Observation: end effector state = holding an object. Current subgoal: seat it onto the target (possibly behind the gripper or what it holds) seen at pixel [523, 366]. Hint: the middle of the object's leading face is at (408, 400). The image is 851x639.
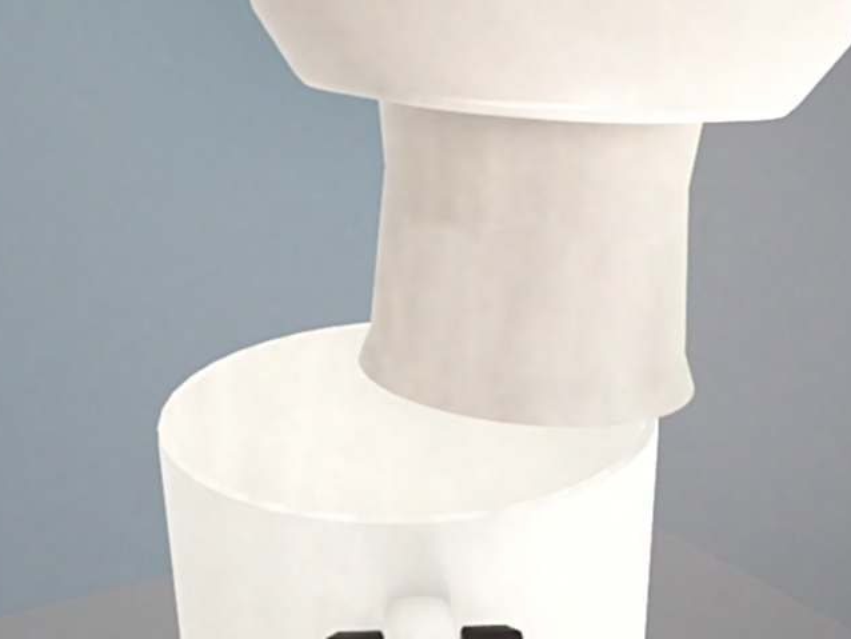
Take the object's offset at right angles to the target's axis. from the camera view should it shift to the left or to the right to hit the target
to the right

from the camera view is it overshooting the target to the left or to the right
to the left

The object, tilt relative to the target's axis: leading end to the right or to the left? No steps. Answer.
left

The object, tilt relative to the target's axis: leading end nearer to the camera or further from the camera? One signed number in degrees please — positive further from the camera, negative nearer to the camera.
-4

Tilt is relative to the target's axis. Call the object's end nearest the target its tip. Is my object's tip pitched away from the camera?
No.
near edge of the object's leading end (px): (387, 524)
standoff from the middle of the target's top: 7.4 mm
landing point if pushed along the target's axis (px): (410, 361)
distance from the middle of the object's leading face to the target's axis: 21.2 mm
